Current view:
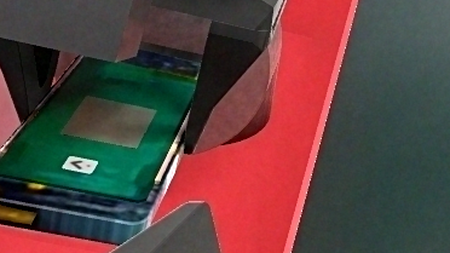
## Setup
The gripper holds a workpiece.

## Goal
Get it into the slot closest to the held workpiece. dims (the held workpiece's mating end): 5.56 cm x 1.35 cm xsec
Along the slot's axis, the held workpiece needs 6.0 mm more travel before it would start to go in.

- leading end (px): [154, 62]
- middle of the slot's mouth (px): [162, 64]
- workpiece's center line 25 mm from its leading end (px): [137, 90]
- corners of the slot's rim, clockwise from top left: [97, 31], [233, 61], [225, 95], [90, 67]
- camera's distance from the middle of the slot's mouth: 41.8 cm
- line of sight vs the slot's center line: 26.3°
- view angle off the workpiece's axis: 31.9°
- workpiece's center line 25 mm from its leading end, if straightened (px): [137, 85]
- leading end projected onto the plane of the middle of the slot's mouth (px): [158, 58]

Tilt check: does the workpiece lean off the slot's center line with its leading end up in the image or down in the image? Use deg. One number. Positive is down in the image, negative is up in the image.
-5.9

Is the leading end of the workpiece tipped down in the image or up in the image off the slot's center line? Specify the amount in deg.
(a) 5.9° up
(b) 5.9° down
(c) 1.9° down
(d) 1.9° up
a

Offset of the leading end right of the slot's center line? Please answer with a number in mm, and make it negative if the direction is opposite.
-1.3

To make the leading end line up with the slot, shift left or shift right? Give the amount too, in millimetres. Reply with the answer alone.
1.3 mm right

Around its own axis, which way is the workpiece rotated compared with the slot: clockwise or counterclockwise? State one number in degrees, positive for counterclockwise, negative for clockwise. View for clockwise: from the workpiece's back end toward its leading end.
-0.9

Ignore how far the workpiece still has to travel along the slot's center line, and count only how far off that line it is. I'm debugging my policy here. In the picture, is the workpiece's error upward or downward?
Upward

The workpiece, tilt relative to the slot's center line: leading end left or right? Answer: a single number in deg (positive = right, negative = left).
1.3
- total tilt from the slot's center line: 6.0°
